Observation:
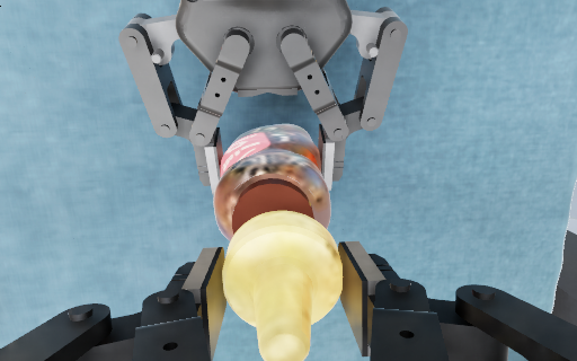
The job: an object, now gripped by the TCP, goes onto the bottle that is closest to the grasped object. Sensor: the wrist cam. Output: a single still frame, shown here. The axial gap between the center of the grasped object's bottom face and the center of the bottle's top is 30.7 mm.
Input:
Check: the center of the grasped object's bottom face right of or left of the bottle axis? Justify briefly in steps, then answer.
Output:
Leading end at [282, 262], bottle at [273, 223]
Gap along the axis ≈ 30.7 mm
Pushed straight on, it lands at [279, 229]
Its miss has a component of 6.4 px right
Scale that way ≈ 2.26 px/mm
Offset = 6.4 / 2.26 = 2.8 mm
=> right
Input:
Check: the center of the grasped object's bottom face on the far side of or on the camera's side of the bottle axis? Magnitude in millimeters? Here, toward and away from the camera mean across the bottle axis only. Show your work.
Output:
Leading end at [282, 262], bottle at [273, 223]
Gap along the axis ≈ 30.7 mm
Pushed straight on, it lands at [279, 229]
Its miss has a component of 6.5 px away from the camera
Scale that way ≈ 2.11 px/mm
Offset = 6.5 / 2.11 = 3.1 mm
=> far side, 3.1 mm
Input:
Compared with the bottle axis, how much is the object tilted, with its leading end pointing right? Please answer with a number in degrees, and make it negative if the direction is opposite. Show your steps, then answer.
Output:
Leading end at [282, 262]
30 mm back along its center line: [284, 310]
If it were straight, that would be at [285, 308]
The difference has a component of 1.7 px left
At about 3.34 px/mm, that's 1.7 / 3.34 = 0.5 mm
Its tail end leans asin(0.5 / 30) = 1° that way, so its leading end points right
=> 1
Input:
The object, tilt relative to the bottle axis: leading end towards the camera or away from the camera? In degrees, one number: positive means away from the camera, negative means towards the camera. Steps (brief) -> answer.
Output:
If it were straight, the object would be seen about 27° from end-on
It's seen about 29° from end-on
Its tail end leans 29 - 27 = 2° away from the camera, so its leading end points towards the camera
=> -2
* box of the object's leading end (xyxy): [226, 209, 338, 310]
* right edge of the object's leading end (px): [338, 259]
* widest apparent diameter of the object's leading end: 112 px
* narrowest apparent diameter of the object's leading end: 101 px
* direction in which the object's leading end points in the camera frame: [-0.03, -0.29, 0.96]
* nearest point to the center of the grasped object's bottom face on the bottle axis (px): [274, 254]
